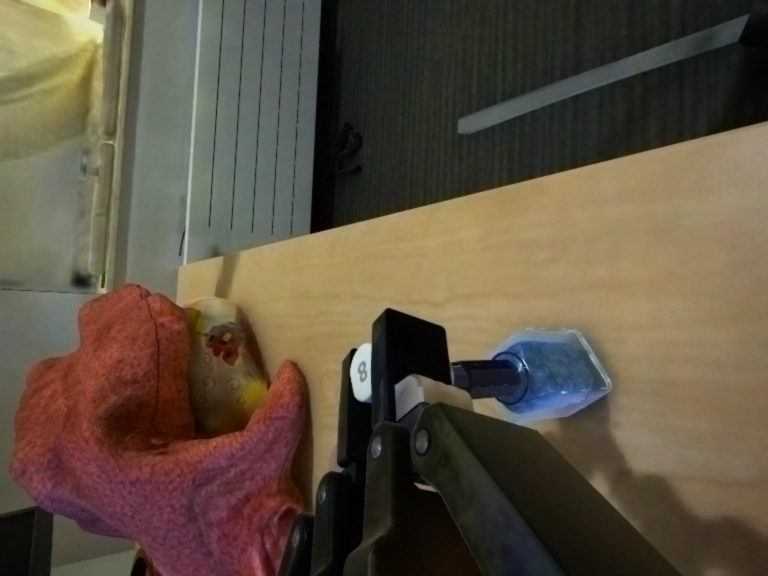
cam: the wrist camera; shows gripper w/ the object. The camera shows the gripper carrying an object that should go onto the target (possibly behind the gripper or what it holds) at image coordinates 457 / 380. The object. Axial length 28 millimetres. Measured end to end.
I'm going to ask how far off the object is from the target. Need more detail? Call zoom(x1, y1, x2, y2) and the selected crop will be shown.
zoom(330, 290, 510, 470)
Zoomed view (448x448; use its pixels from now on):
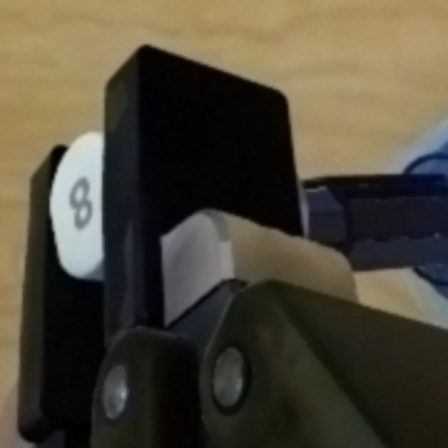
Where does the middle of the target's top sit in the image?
(317, 226)
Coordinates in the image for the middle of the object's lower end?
(265, 222)
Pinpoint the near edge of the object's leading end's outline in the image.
(309, 219)
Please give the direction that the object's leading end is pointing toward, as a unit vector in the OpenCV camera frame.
[0.85, 0.18, 0.50]
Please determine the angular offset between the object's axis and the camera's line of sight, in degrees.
52.0 degrees
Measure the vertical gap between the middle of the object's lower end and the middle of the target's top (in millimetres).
7.9 mm
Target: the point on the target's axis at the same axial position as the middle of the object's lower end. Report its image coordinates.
(273, 228)
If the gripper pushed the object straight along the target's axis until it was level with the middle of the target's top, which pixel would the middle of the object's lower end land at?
(309, 220)
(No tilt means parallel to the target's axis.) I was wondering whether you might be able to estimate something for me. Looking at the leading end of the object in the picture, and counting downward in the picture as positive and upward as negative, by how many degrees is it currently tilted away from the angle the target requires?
+7.4°
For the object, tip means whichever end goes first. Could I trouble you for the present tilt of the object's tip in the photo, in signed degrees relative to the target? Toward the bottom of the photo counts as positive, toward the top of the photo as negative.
+7.4°
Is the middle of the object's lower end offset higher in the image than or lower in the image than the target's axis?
higher
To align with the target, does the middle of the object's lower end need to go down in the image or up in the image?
down
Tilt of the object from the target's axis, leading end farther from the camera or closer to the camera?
closer
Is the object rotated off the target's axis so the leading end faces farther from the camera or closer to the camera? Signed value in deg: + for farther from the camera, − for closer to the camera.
-3.1
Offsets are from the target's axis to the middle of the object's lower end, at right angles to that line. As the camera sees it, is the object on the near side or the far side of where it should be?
the far side
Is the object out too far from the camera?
Yes
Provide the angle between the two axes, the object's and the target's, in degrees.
8.1 degrees
